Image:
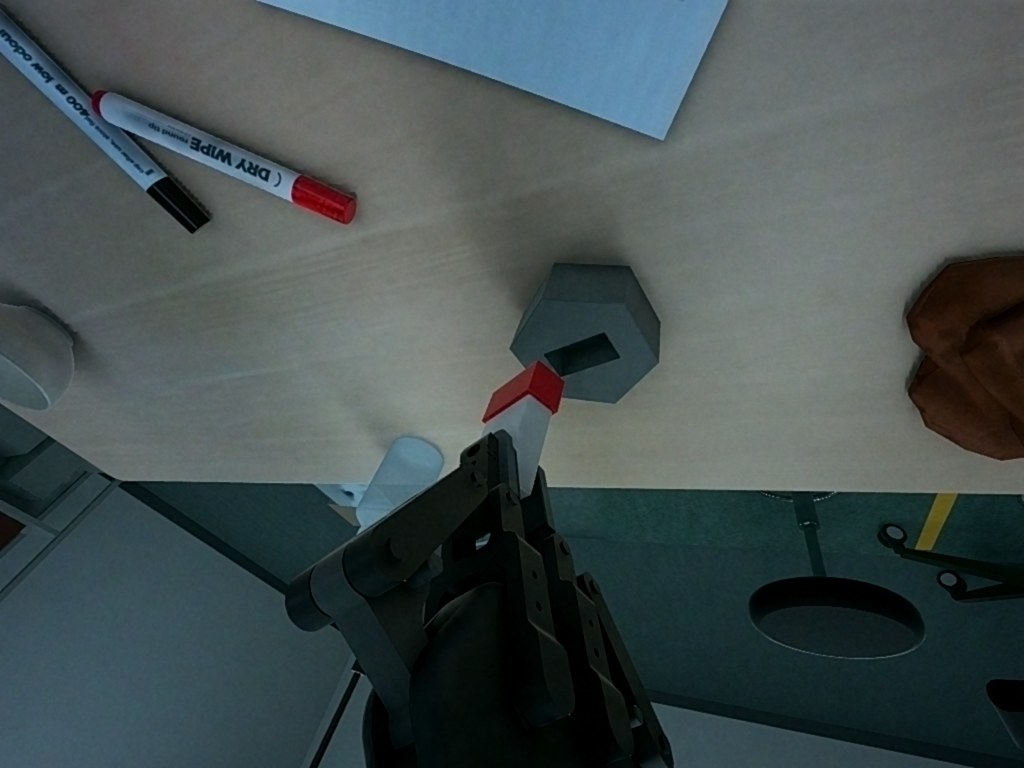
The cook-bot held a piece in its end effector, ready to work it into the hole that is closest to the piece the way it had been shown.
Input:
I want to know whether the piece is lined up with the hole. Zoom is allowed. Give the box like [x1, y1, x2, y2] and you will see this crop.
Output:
[420, 280, 690, 550]
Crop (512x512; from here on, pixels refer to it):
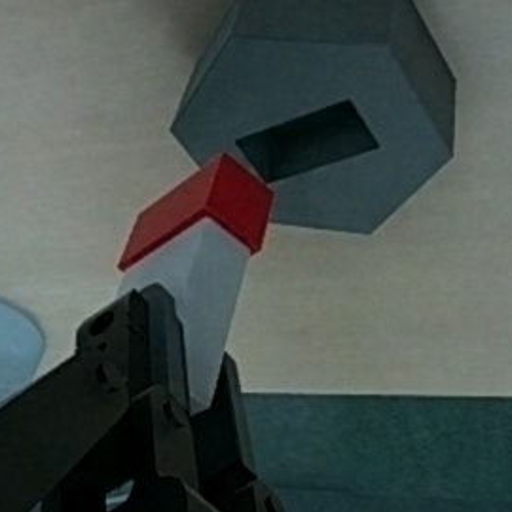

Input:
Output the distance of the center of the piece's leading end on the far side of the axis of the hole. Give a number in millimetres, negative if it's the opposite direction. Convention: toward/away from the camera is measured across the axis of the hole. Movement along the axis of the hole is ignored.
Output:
-1

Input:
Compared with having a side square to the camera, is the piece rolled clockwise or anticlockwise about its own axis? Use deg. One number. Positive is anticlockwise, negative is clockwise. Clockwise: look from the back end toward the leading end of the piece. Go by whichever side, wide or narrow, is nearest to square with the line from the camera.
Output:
-28

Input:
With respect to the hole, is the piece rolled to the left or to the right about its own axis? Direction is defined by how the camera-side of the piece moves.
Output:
Left

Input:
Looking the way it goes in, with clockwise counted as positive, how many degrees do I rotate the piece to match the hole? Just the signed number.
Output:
+15

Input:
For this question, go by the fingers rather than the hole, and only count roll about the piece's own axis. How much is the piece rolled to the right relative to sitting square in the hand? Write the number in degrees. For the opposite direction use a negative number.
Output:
-12

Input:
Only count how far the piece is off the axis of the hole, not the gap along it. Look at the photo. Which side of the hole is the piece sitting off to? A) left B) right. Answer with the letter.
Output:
A

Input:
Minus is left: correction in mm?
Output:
23 mm
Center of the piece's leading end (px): (204, 203)
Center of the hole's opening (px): (305, 144)
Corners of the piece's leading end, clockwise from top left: (137, 213), (225, 149), (277, 192), (186, 250)
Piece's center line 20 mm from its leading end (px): (186, 257)
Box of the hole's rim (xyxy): [233, 98, 381, 184]
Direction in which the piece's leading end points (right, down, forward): [0.25, -0.68, 0.69]
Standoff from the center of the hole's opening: 35 mm
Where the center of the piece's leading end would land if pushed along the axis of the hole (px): (230, 122)
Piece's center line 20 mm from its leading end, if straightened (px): (186, 258)
